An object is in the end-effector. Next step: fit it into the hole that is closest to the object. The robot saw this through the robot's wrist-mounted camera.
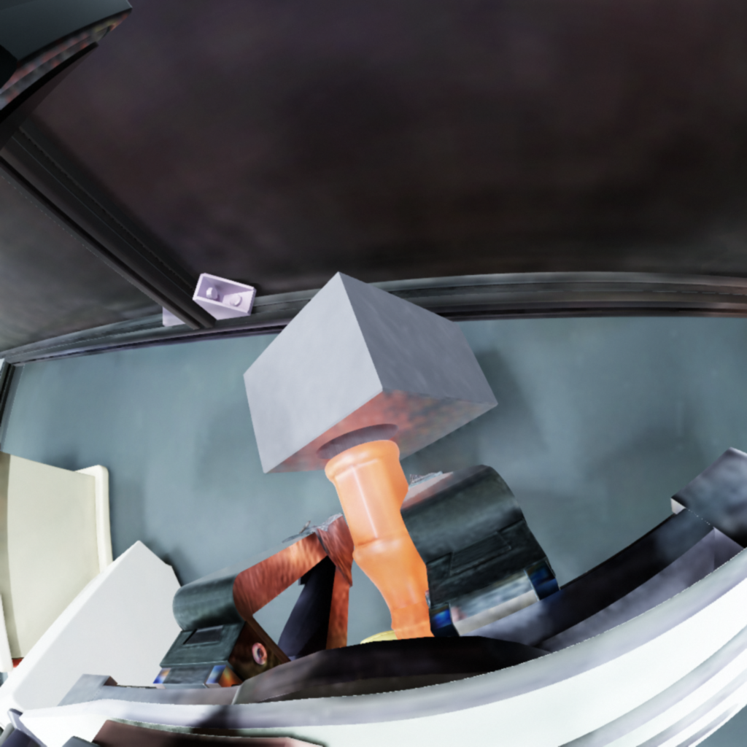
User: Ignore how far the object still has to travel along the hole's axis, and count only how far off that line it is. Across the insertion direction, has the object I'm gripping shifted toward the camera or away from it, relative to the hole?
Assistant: It has shifted away from the camera.
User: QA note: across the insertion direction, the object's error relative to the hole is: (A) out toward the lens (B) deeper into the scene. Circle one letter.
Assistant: B
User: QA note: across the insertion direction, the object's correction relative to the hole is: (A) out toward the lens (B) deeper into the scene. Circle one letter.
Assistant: A
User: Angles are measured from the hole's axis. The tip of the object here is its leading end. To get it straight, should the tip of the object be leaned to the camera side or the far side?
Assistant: Lean it 3° to the camera side.
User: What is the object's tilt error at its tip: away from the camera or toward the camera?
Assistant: The tip is off by 3° away from the camera.
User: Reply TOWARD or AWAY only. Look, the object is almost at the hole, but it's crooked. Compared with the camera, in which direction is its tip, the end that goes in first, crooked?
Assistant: AWAY
